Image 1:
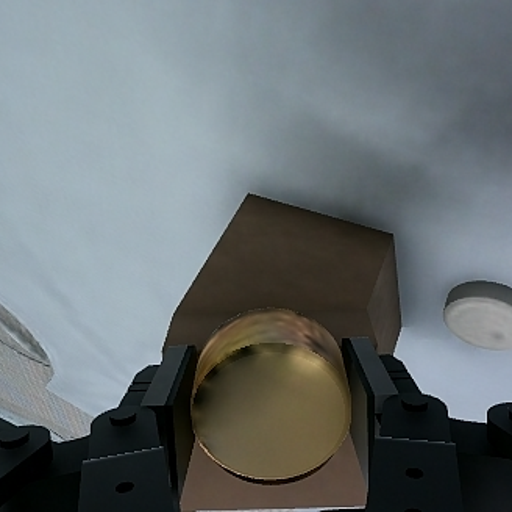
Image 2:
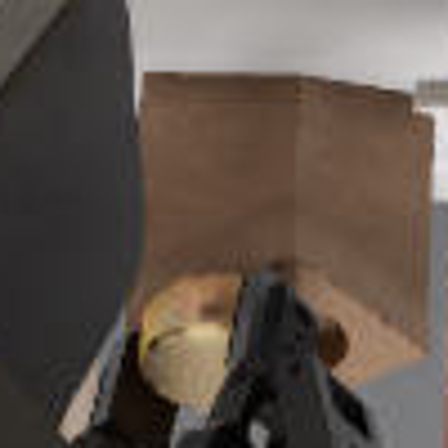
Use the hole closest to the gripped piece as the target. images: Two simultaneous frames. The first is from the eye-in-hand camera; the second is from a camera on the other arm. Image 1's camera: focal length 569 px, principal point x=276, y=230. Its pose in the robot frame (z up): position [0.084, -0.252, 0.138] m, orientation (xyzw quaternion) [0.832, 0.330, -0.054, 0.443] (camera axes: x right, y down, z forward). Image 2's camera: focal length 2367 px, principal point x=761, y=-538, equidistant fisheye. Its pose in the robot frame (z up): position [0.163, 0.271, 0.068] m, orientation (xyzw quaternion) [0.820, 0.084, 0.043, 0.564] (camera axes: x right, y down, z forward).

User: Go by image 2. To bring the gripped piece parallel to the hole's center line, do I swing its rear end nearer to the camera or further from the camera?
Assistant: Further
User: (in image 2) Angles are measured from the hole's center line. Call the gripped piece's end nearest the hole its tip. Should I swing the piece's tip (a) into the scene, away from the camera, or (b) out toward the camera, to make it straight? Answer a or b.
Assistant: b
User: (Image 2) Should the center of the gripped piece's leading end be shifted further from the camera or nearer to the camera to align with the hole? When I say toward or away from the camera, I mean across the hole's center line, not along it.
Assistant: Further
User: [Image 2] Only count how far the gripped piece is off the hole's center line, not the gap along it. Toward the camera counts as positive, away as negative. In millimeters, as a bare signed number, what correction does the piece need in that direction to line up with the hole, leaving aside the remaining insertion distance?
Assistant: -19.4
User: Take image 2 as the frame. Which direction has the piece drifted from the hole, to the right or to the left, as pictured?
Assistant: It has drifted to the left.
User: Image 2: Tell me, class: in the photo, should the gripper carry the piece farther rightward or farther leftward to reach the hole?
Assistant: It should carry it farther rightward.
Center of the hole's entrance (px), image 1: x=271, y=432
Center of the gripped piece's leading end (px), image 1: x=270, y=373
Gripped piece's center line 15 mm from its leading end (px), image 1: x=271, y=407
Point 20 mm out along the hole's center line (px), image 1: x=271, y=485
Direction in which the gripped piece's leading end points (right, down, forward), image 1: [-0.02, -0.33, 0.94]
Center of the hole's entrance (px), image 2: x=275, y=343
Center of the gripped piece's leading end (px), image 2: x=217, y=317
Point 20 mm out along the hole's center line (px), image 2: x=274, y=402
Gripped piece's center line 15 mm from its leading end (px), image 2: x=215, y=361
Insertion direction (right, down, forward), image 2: [-0.13, -0.57, 0.82]
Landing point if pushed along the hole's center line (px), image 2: x=217, y=301
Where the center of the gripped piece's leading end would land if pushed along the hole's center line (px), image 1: x=270, y=362
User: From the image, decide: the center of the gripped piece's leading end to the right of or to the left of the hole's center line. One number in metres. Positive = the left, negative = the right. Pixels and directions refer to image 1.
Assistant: 0.0004
